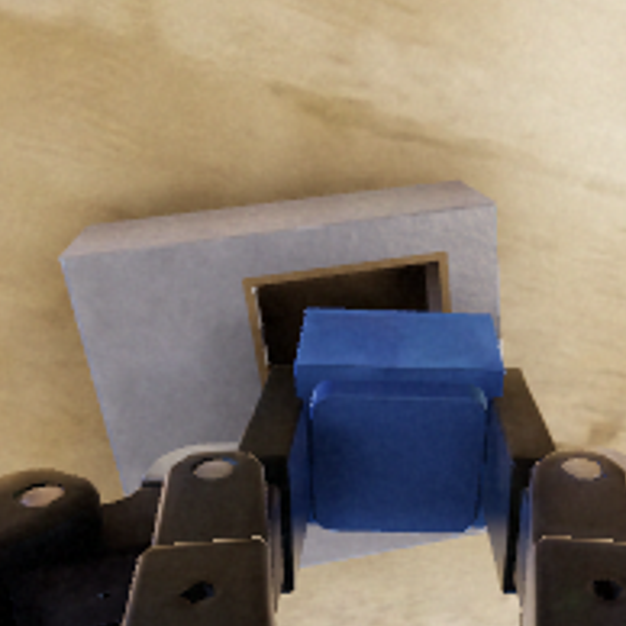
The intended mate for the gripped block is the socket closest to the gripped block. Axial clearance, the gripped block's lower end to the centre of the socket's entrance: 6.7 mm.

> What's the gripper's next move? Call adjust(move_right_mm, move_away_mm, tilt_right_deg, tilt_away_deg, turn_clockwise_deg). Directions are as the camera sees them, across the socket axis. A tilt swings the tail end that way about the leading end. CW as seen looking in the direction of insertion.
adjust(-4.4, -5.4, 12, -5, -7)
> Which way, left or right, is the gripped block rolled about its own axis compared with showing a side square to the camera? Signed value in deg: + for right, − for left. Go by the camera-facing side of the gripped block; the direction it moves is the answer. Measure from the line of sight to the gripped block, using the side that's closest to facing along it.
+2
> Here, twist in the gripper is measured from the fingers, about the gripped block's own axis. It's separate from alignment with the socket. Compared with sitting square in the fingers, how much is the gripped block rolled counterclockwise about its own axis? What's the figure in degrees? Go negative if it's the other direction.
-2
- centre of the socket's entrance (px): [358, 360]
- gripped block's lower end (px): [396, 389]
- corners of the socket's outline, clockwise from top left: [252, 286], [439, 260], [451, 425], [282, 454]
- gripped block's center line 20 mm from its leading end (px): [397, 455]
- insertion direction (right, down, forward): [-0.20, -0.39, 0.90]
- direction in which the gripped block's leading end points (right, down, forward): [-0.02, -0.53, 0.85]
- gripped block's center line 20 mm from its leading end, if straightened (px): [418, 438]
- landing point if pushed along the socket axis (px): [390, 376]
